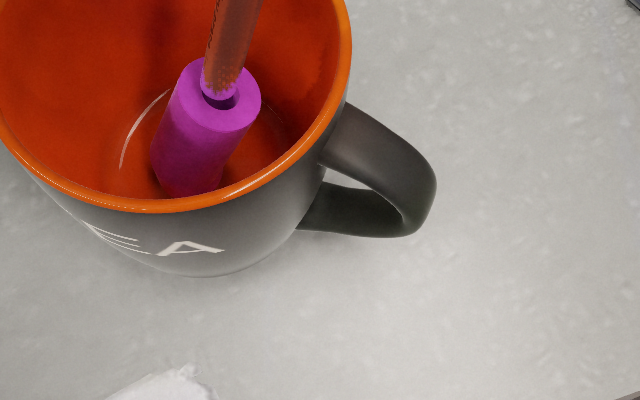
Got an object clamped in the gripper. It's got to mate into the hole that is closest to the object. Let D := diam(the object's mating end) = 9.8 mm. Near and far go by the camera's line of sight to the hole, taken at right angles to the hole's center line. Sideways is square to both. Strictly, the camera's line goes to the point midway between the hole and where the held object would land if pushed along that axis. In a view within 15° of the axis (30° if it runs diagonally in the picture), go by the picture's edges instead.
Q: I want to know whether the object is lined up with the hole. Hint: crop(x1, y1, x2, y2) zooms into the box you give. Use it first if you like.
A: crop(150, 0, 300, 150)
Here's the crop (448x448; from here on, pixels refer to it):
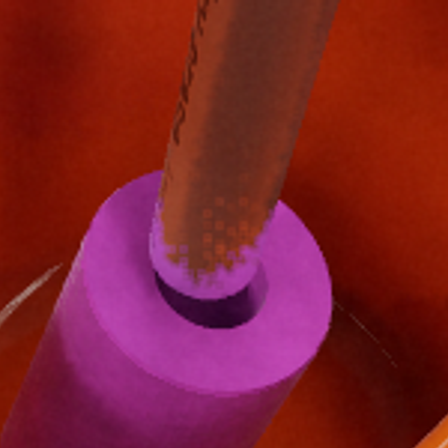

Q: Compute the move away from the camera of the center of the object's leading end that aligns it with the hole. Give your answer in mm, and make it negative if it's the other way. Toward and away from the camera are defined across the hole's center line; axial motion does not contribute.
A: 2

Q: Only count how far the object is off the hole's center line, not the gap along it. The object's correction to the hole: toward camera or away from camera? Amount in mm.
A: Away from camera, 2 mm.

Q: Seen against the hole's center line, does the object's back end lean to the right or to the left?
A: Left

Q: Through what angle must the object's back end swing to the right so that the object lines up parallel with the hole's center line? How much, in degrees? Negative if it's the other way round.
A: 6

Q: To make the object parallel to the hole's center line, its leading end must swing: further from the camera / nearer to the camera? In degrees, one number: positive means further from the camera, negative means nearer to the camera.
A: -5

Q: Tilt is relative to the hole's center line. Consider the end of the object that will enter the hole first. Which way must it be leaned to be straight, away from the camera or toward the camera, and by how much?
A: Toward the camera, 5°
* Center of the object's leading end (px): (203, 254)
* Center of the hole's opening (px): (211, 277)
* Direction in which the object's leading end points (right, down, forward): [-0.25, 0.33, 0.91]
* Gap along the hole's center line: 6 mm
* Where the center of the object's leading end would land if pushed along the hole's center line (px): (187, 284)
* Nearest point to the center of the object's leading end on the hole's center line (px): (228, 247)
